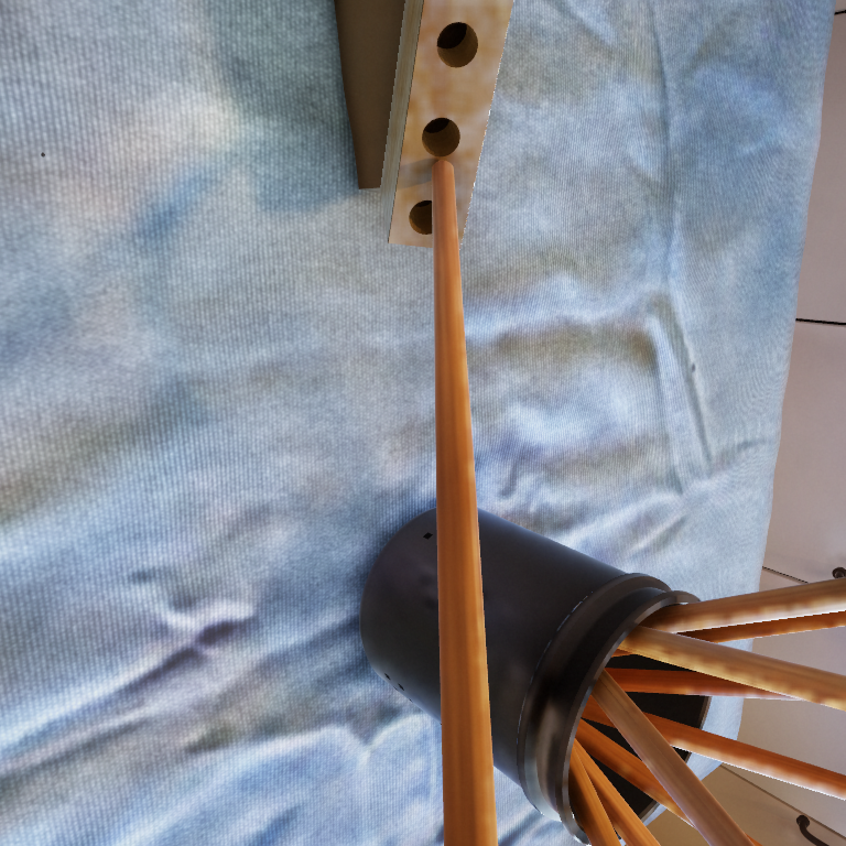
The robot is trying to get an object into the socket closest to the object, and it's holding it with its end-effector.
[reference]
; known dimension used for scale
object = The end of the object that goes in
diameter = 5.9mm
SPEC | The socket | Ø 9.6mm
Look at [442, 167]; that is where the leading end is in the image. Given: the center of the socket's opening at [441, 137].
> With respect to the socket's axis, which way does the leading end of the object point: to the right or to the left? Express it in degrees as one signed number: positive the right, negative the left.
+9
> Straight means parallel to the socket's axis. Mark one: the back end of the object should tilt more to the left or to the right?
right
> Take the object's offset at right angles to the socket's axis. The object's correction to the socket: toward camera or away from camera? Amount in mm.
Toward camera, 6.9 mm.
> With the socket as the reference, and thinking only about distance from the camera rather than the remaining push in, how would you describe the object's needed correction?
Closer to the camera
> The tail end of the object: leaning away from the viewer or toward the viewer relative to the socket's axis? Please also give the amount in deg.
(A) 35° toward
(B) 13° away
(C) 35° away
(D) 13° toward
B
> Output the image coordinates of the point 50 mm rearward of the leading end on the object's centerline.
[448, 309]
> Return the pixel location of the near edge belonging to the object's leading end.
[438, 157]
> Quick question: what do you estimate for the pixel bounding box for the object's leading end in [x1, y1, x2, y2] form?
[431, 157, 453, 176]
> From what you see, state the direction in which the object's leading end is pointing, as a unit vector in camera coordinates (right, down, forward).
[-0.01, -0.82, 0.58]
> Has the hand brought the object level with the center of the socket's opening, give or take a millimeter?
Yes
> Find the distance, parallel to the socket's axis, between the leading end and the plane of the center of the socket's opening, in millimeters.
0.7 mm
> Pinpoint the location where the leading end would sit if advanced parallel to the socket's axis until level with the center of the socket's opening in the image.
[442, 166]
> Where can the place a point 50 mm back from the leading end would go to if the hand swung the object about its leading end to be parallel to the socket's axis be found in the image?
[471, 256]
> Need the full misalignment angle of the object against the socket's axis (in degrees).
16°
